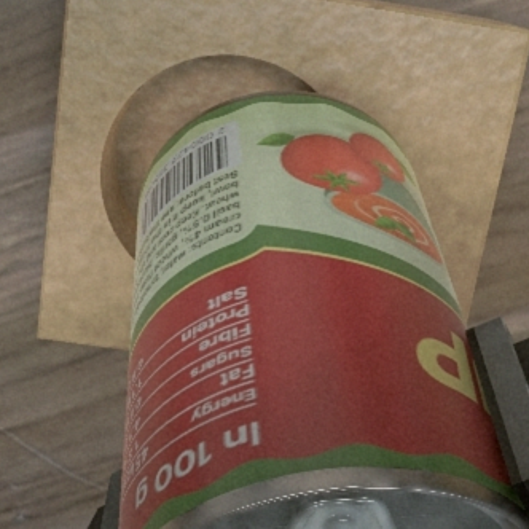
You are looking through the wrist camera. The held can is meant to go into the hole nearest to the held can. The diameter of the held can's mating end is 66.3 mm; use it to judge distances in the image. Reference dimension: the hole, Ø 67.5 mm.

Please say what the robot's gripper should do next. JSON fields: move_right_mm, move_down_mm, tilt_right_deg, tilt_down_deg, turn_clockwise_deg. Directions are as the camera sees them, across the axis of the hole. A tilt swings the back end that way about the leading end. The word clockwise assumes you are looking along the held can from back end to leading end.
{"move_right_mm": -13.3, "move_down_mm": 0.9, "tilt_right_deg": -4, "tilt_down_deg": -23, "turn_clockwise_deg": 0}
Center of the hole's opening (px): (227,182)
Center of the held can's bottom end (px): (277,200)
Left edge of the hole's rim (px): (100,183)
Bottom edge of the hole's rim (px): (230,300)
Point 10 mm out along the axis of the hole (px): (225,191)
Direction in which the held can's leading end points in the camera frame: [-0.10, -0.63, 0.77]

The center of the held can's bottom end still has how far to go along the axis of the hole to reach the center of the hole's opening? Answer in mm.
Hard to tell from nearly end-on: probably 2 to 26 mm. A look from the side would settle it.
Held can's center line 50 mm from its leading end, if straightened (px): (279,271)
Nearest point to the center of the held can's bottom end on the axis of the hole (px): (223,204)
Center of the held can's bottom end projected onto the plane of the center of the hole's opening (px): (277,178)
